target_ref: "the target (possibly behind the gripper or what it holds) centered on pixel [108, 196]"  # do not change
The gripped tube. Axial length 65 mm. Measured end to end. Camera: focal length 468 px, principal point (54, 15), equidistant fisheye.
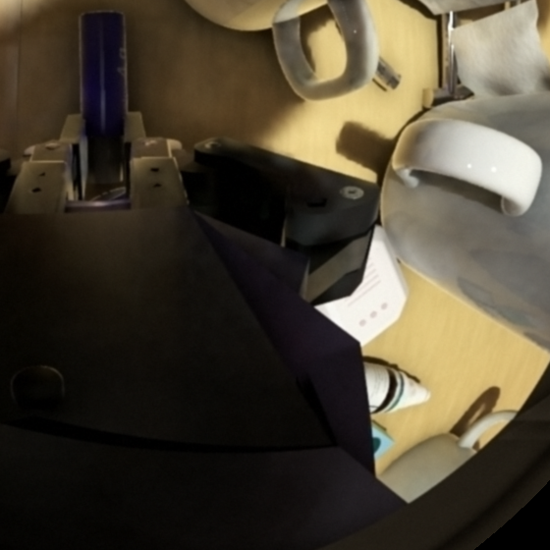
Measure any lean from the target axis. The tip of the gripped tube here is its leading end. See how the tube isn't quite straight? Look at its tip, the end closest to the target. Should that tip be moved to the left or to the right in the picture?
Right
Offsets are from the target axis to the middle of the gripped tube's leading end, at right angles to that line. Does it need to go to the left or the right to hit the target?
left
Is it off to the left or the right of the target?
right
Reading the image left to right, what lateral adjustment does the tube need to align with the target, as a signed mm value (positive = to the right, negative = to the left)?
-1.2 mm
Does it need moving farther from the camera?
Yes.
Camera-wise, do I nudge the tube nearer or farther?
farther
